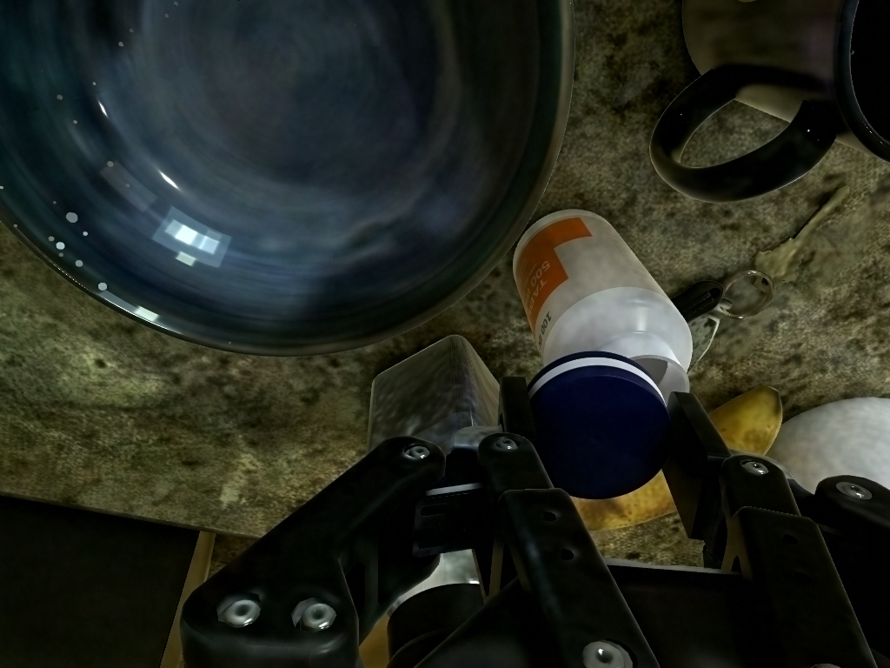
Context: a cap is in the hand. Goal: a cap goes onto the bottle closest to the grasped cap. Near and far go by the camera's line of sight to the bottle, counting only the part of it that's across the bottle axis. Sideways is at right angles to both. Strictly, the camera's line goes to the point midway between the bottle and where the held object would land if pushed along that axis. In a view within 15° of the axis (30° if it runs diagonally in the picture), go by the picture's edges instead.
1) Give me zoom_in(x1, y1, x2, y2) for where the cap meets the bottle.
zoom_in(340, 190, 720, 570)
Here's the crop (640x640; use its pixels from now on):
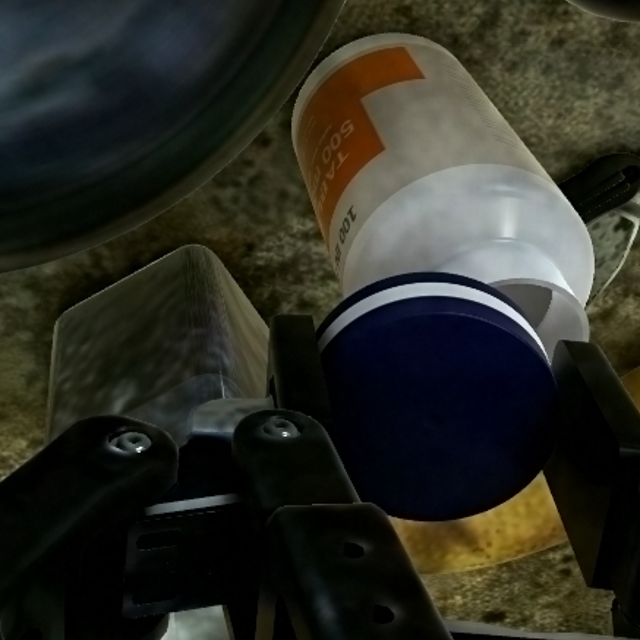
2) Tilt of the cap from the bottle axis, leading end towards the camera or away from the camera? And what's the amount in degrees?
Away, 11.2 degrees
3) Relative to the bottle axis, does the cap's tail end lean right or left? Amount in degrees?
Left, 4.1 degrees
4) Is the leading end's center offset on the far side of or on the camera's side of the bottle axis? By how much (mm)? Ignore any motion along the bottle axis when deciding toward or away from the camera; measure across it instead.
Camera's side, 15.2 mm
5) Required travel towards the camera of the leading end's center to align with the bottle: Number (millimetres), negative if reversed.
-15.2
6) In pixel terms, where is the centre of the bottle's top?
[504, 348]
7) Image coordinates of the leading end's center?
[422, 378]
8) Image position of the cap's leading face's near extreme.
[376, 279]
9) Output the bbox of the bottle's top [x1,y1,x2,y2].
[419, 277, 589, 414]
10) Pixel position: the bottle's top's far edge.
[529, 406]
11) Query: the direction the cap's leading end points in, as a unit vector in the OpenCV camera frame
[0.10, -0.40, 0.91]
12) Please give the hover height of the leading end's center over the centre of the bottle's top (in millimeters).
15.7 mm
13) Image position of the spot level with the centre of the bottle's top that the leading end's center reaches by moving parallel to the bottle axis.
[400, 323]
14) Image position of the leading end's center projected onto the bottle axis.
[533, 404]
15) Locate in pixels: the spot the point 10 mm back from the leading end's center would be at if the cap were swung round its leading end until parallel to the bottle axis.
[438, 417]
